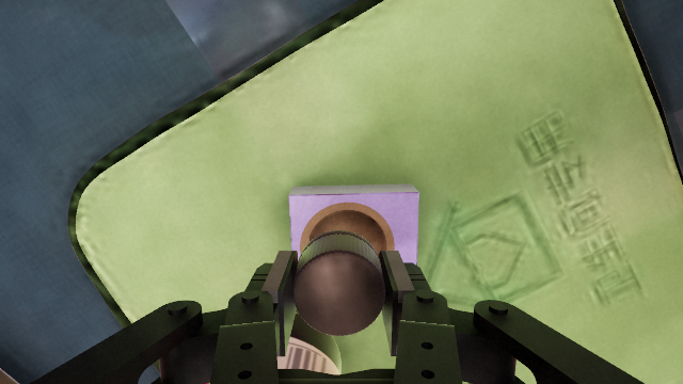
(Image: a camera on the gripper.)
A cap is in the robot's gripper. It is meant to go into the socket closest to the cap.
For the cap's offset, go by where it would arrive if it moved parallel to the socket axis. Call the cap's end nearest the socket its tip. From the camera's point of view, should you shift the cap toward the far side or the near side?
The far side

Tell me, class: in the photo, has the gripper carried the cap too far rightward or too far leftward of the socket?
It has carried it too far leftward.

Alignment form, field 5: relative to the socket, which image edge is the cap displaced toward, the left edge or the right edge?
Left edge
